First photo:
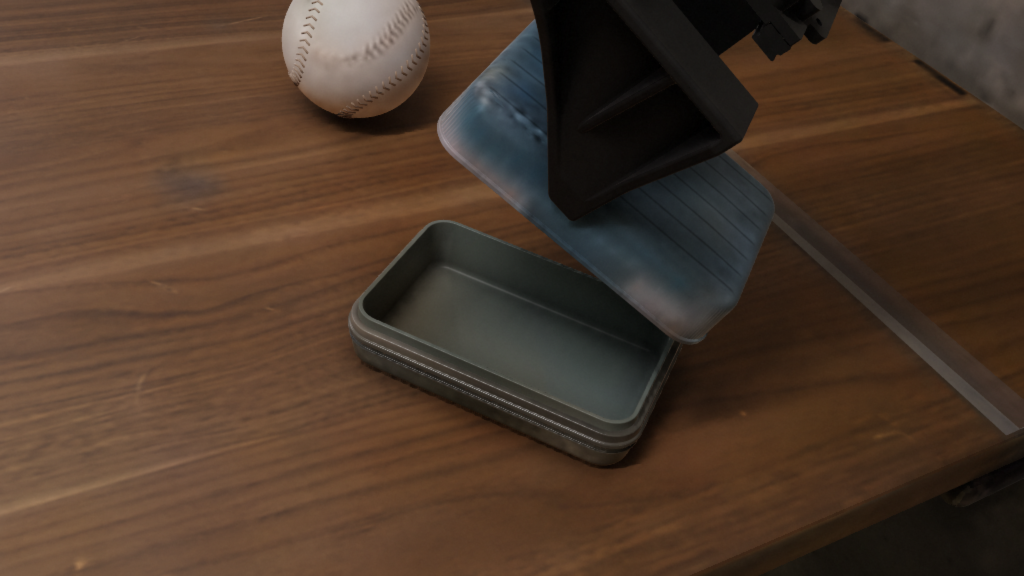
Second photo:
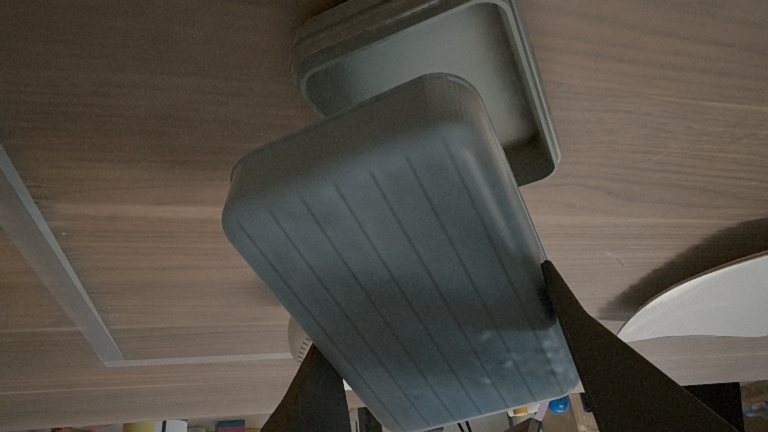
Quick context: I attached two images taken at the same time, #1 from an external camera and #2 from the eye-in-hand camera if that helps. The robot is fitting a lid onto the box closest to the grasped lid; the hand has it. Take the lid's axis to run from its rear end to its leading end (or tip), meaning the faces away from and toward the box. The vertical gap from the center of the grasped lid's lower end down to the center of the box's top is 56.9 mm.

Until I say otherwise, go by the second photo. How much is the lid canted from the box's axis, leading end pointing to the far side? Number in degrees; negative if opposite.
24
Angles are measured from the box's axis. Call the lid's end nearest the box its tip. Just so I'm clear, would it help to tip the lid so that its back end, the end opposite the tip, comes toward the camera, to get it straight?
No
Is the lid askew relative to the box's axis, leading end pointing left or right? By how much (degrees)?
right, 4°
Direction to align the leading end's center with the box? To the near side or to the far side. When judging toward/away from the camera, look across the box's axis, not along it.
far side
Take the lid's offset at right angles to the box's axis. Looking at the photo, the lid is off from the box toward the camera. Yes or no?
Yes
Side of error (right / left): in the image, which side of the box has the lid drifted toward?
Left
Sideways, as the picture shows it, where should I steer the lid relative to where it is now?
Further right
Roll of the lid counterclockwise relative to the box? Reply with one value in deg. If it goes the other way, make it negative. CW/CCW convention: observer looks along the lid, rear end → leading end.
1
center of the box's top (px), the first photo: (523,311)
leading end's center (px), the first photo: (600,188)
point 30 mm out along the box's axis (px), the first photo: (536,252)
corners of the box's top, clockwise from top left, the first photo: (436,212), (687,313), (630,432), (346,310)
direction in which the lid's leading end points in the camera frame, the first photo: [-0.49, 0.51, 0.71]
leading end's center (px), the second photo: (418,263)
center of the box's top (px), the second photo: (446,135)
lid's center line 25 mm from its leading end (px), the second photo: (419,321)
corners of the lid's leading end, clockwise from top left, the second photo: (213,166), (465,55), (581,342), (389,393)
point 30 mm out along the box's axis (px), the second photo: (460,200)
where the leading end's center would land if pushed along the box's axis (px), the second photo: (396,128)
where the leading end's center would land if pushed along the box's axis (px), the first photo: (571,303)
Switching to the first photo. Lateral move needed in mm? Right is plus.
-17.6 mm
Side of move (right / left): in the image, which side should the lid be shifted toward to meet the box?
Left
